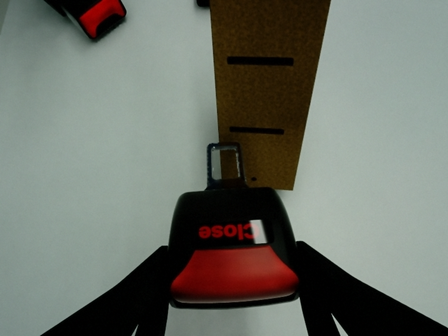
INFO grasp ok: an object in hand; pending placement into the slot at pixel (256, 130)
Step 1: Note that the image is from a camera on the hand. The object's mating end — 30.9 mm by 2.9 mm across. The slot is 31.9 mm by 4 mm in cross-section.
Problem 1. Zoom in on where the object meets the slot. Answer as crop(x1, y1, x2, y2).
crop(50, 40, 320, 310)
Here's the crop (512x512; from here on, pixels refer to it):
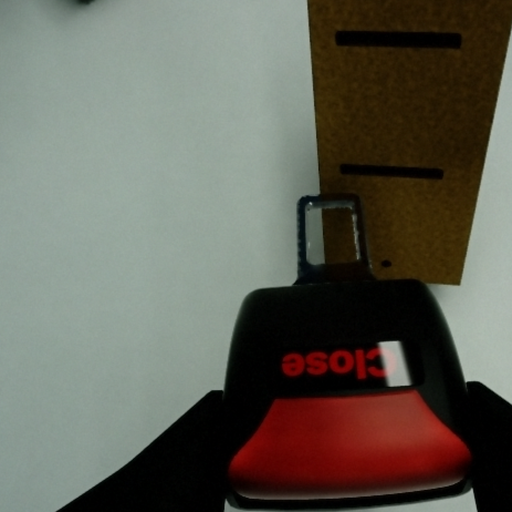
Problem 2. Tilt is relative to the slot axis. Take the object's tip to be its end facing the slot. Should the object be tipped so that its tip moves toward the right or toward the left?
Its tip should move toward the right.
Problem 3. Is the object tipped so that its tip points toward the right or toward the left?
Its tip points toward the left.
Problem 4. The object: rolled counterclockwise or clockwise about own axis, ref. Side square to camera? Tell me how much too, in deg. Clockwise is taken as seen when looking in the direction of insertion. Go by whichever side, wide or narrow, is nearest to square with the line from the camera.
1.2° clockwise
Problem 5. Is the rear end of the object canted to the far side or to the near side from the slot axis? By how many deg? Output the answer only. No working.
0.8° to the far side
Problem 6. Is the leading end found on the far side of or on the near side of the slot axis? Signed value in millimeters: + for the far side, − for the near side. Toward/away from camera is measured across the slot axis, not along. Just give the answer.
5
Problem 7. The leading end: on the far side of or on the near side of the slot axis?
far side
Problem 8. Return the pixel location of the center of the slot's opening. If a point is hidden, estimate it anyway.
[390, 171]
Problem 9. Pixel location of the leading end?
[328, 195]
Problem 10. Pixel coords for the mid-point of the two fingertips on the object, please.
[345, 408]
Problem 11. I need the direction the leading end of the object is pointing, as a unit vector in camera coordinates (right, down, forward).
[-0.05, -0.73, 0.68]
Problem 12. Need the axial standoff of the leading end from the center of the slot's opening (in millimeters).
10
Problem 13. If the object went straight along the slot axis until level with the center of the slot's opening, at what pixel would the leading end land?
[333, 175]
